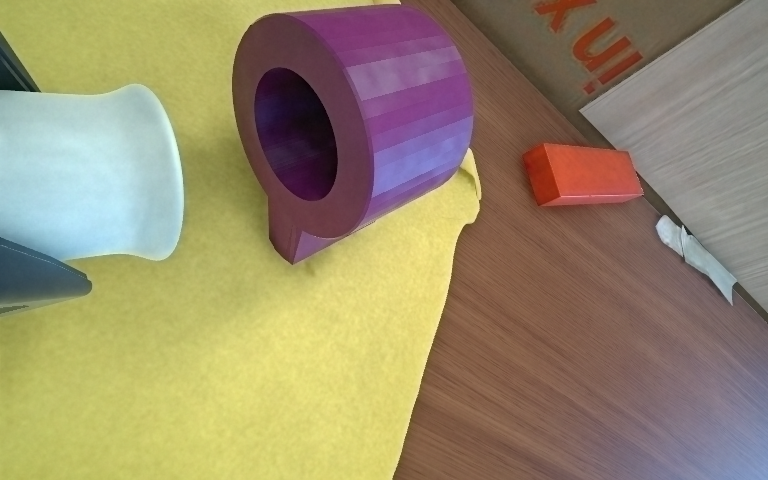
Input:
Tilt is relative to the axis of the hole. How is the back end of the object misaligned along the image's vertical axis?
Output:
Tilted up

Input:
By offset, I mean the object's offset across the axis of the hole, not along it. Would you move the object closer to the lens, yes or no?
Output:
No

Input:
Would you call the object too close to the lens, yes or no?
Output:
Yes

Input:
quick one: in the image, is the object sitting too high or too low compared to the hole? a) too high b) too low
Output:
a

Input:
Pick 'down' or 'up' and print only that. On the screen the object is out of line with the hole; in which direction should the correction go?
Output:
down

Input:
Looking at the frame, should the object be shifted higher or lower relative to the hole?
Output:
Lower

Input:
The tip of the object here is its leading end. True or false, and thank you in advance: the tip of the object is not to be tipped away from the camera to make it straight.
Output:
True
